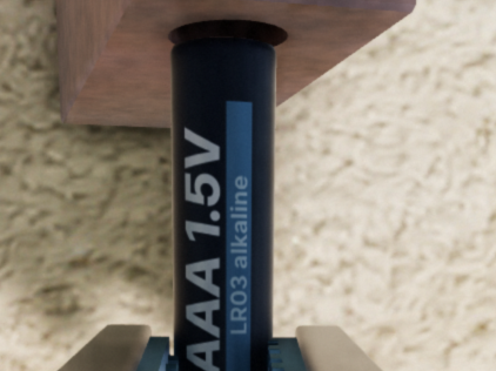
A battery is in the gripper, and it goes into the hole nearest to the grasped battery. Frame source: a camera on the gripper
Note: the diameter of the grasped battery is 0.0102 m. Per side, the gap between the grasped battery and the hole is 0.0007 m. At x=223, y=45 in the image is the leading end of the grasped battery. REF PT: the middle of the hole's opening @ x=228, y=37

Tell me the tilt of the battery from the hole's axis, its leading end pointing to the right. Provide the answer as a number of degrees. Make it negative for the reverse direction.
1

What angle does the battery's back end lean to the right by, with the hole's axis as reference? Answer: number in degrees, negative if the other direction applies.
-1

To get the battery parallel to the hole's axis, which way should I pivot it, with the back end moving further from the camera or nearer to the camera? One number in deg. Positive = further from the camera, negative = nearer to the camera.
-3

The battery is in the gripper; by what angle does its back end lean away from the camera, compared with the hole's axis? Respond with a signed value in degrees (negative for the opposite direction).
3

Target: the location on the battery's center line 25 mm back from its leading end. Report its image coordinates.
x=223, y=310

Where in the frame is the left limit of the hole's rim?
x=167, y=37

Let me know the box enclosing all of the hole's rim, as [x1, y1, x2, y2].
[168, 19, 287, 52]

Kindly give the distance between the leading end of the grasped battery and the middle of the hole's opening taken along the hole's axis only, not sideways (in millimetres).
0.8 mm

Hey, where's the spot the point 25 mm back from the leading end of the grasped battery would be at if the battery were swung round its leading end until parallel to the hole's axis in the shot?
x=226, y=310

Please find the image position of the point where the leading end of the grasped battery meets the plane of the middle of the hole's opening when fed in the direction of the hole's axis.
x=223, y=36
